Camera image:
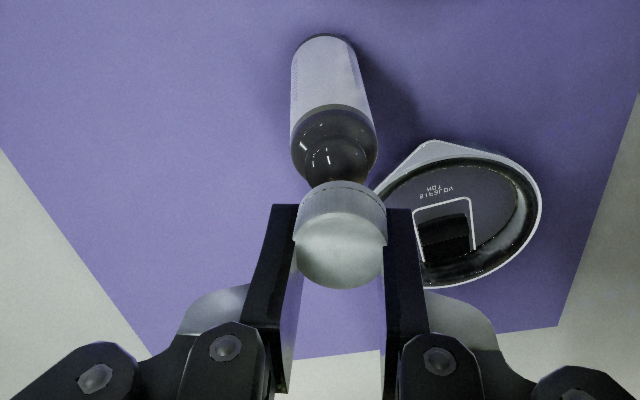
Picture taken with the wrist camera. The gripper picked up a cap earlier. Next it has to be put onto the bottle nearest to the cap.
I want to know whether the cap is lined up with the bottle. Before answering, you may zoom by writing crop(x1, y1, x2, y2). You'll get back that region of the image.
crop(220, 130, 390, 300)
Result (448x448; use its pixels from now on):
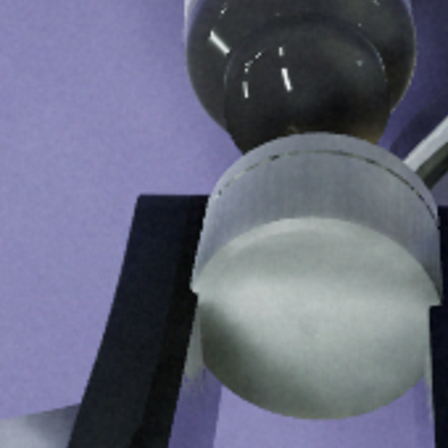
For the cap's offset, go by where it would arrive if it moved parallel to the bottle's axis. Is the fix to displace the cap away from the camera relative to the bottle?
No
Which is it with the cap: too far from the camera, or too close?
Too far from the camera, 4.5 mm.
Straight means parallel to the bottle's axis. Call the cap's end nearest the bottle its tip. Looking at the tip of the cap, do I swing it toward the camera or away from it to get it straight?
Toward
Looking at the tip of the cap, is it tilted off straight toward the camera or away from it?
Away
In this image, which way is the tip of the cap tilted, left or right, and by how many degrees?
Right, 6 degrees
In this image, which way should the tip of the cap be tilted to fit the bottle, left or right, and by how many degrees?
Left, 6 degrees
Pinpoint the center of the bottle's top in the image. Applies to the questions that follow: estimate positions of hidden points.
[308, 113]
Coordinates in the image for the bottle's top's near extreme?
[299, 43]
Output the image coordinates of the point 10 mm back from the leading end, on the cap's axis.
[316, 300]
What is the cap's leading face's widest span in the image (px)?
238 px
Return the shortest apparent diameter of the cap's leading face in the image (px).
198 px
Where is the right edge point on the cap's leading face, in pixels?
[441, 227]
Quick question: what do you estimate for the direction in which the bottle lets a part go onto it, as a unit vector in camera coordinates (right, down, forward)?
[-0.04, -0.64, 0.77]
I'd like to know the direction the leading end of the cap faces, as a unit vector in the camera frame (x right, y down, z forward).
[0.08, -0.51, 0.86]
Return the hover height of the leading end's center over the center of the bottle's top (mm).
12.7 mm
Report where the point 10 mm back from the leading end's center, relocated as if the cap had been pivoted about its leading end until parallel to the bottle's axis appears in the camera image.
[331, 315]
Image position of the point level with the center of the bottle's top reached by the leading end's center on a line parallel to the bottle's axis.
[310, 149]
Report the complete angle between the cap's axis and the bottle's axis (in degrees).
12°
